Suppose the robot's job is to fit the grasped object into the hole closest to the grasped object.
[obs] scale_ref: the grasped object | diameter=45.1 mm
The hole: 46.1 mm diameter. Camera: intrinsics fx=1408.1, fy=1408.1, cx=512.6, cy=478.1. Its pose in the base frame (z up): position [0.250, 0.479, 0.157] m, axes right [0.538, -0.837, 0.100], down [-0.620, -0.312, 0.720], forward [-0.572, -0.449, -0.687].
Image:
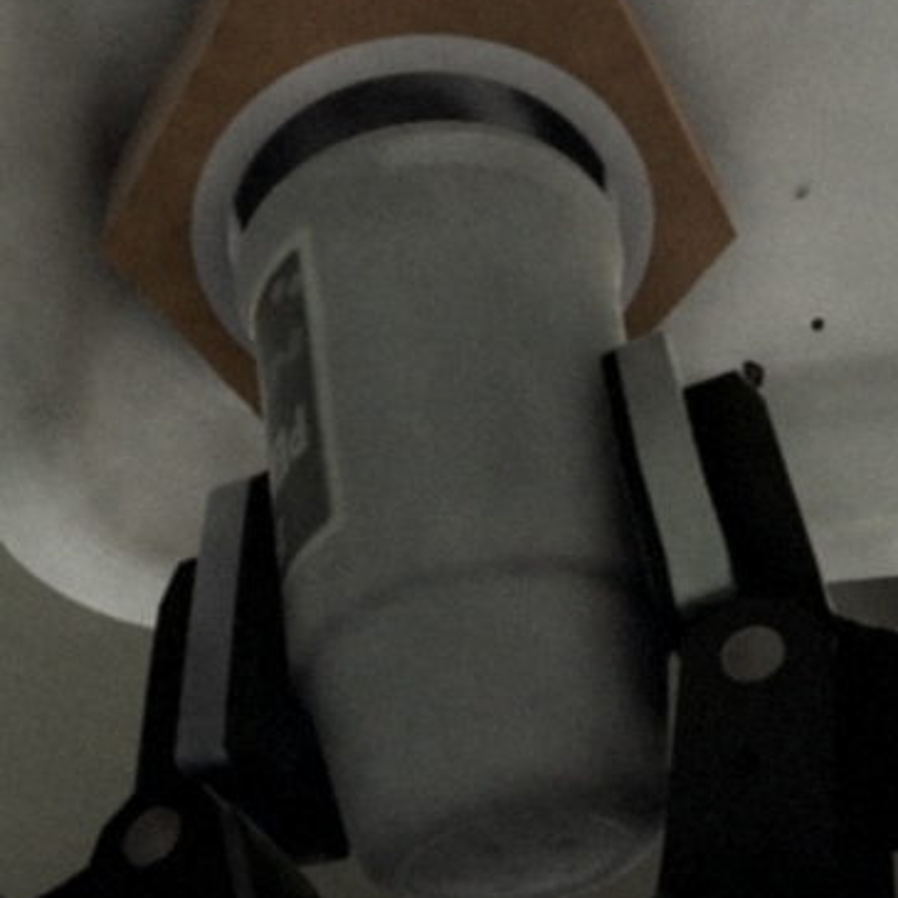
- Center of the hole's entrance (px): (426, 246)
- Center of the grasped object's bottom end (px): (430, 272)
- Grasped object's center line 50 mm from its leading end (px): (483, 639)
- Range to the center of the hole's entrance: 17.0 cm
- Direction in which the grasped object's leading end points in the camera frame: [-0.14, -0.79, 0.59]
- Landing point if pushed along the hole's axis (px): (428, 253)
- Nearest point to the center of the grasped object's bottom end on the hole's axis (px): (428, 265)
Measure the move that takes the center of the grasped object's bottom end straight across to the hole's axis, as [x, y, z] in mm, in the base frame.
[0.8, 0.7, 0.0]
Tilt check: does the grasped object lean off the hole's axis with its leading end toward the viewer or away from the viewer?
Toward
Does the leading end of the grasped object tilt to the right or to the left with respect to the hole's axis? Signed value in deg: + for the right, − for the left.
-2.0
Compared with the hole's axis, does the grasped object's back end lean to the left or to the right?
Right
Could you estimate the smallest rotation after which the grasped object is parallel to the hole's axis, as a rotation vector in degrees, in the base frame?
[-6, 5, 0]
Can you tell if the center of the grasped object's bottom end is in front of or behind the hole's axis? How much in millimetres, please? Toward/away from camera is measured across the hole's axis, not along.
Behind, 1.1 mm
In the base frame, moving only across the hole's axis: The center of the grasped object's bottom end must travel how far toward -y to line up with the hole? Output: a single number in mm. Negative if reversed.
-0.7
